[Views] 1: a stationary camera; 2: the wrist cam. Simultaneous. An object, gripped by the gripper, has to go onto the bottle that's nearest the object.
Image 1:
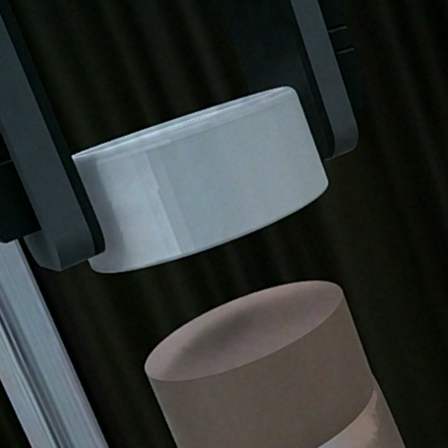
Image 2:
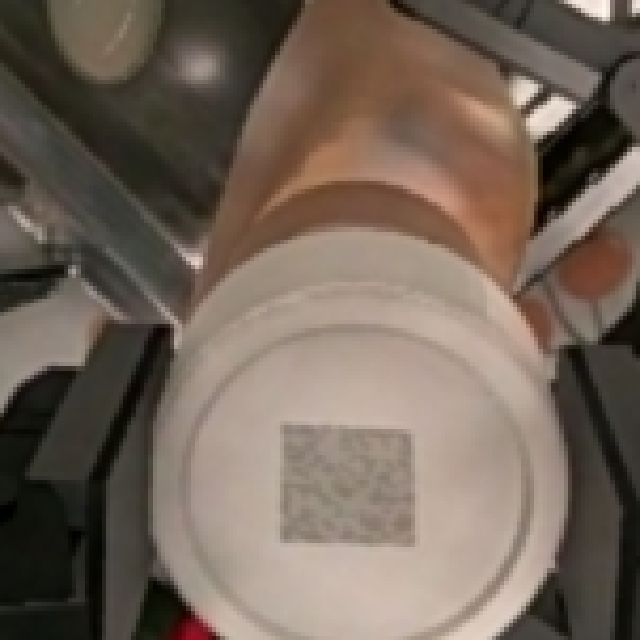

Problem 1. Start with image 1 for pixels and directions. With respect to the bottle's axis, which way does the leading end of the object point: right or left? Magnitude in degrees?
1° left

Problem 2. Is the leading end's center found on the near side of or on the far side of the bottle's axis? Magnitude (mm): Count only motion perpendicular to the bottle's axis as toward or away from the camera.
3 mm to the near side

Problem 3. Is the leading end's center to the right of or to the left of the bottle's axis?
Right

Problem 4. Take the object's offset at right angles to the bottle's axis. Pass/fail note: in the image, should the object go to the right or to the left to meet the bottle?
To the left

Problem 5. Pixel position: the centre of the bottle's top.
[245, 325]

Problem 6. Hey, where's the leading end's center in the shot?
[213, 222]

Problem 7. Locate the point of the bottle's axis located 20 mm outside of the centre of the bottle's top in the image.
[205, 222]

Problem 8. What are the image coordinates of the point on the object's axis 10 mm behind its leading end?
[193, 167]

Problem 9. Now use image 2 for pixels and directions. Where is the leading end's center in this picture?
[357, 413]

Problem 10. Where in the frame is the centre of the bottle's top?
[357, 368]

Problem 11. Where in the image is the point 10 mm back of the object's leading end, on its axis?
[356, 455]

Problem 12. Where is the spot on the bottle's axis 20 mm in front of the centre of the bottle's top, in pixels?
[357, 441]

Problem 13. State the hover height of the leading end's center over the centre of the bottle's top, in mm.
20

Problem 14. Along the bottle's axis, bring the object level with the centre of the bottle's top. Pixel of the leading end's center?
[357, 343]

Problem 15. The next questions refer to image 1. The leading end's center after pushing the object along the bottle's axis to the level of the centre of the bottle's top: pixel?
[253, 327]
